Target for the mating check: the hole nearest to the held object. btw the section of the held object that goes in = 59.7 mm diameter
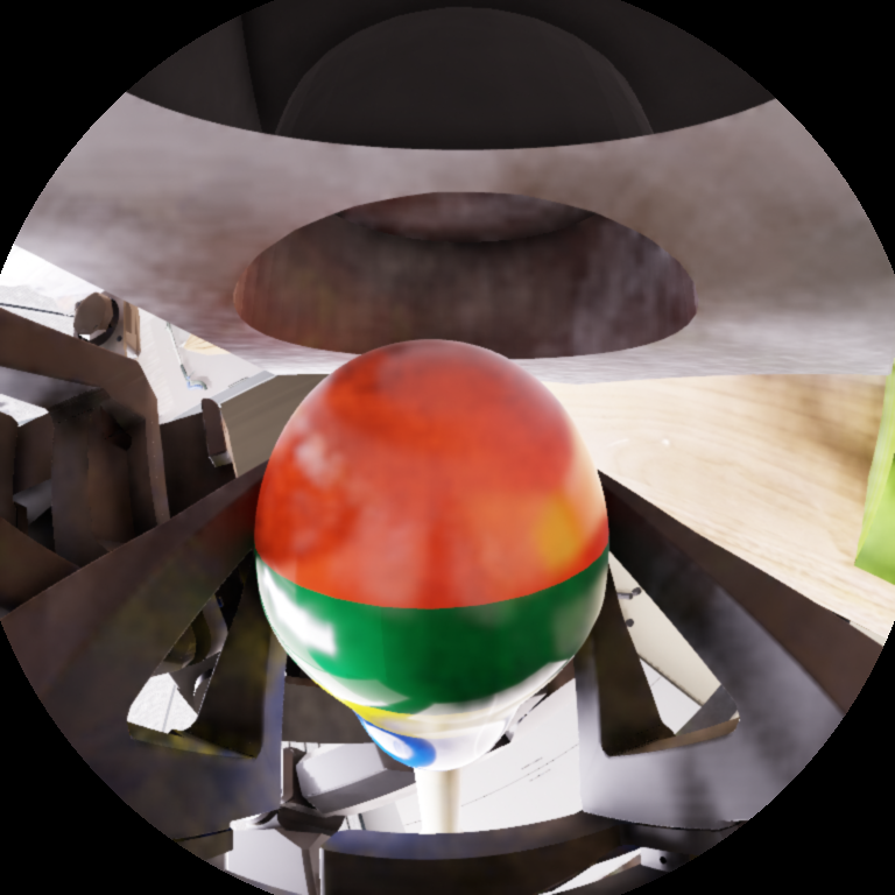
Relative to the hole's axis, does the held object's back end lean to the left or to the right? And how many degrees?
right, 1°
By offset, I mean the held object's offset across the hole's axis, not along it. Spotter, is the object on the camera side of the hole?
No
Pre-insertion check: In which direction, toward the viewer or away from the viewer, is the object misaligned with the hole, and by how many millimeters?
Away from the viewer, 7.5 mm
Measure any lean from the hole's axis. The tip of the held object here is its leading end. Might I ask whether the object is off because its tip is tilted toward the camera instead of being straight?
No
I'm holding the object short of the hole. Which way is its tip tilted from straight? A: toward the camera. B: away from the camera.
B
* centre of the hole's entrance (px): [465, 326]
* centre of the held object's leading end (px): [430, 345]
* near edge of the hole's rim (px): [496, 191]
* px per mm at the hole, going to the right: 6.8
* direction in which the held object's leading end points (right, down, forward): [0.00, -1.00, -0.08]
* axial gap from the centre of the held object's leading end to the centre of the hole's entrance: 1.4 mm
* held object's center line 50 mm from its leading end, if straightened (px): [430, 612]
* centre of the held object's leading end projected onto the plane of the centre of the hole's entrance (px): [430, 337]
